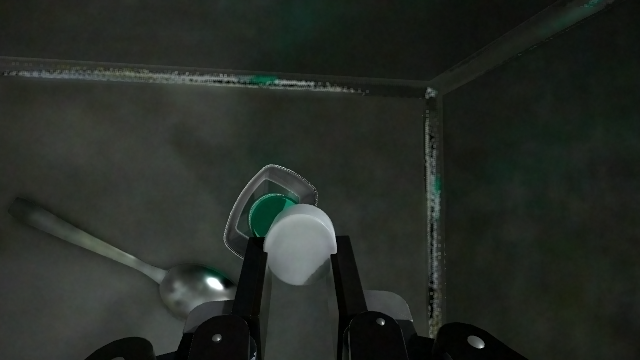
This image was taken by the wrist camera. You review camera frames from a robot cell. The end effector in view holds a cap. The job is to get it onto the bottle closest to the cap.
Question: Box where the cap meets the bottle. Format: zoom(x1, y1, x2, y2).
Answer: zoom(230, 150, 400, 320)
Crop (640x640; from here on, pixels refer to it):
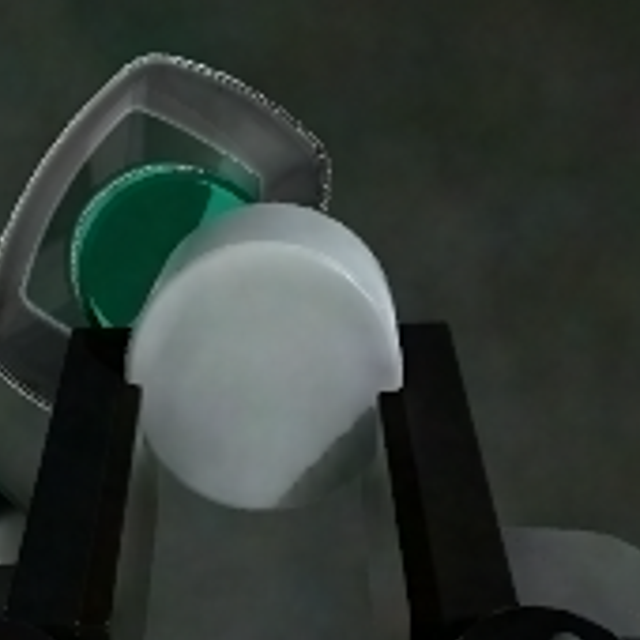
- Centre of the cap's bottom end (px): (272, 322)
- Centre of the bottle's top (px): (182, 272)
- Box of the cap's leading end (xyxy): [149, 202, 394, 441]
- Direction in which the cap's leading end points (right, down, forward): [-0.01, -0.11, 0.99]
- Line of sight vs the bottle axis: 7°
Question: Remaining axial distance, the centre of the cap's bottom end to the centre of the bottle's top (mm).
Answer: Can't tell exactly from nearly end-on: roughly 0 to 9 mm. A side view would help.
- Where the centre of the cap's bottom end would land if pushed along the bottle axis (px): (264, 316)
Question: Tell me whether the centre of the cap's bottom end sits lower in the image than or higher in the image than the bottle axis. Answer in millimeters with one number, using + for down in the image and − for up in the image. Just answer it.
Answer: 4
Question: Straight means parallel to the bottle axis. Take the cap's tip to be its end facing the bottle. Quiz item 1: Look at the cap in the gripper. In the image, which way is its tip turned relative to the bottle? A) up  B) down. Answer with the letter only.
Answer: A
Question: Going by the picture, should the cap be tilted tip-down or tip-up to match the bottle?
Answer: tip-down
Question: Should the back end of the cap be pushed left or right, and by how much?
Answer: Right, 11°
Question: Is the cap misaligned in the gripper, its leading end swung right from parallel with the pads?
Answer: Yes
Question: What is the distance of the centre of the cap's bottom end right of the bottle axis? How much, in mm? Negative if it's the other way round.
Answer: 8
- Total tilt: 14°
